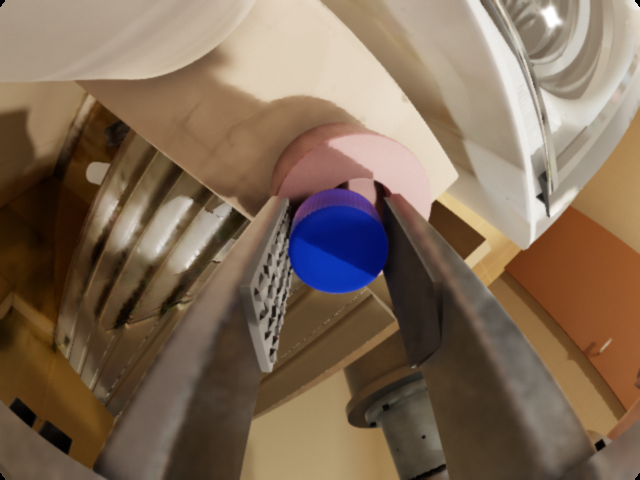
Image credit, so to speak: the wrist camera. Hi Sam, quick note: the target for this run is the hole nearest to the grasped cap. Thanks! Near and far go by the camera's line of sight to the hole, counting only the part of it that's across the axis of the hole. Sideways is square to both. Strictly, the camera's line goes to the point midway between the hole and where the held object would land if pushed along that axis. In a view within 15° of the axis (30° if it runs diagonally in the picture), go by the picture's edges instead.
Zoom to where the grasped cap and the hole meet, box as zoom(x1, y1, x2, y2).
zoom(210, 110, 440, 340)
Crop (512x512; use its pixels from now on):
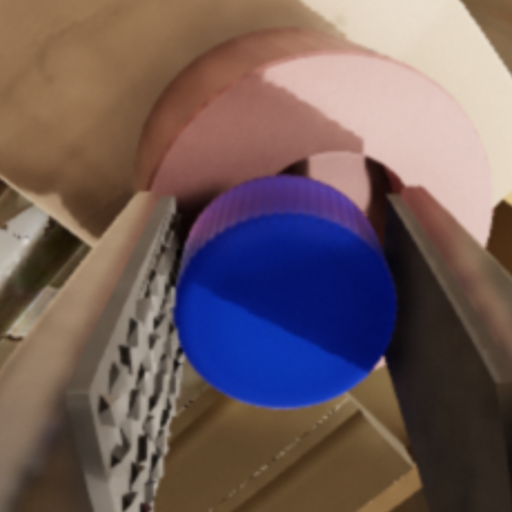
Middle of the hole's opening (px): [330, 241]
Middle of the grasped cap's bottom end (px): [282, 269]
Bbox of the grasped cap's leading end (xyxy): [183, 174, 380, 351]
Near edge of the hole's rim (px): [287, 166]
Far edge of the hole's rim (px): [365, 306]
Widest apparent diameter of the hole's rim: 187 px
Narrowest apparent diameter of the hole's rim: 159 px
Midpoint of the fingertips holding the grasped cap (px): [282, 268]
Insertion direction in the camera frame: [-0.18, -0.50, 0.84]
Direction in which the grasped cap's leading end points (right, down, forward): [0.03, -0.47, 0.88]
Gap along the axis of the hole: 0.006 m
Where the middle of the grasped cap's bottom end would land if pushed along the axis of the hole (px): [273, 251]
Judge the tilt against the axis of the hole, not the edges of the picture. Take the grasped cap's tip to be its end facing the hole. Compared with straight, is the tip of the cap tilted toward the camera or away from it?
The tip is tilted 8° away from the camera.
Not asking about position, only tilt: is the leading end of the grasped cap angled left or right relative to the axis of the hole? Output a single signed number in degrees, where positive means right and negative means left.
9
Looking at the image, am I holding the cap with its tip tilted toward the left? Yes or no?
No
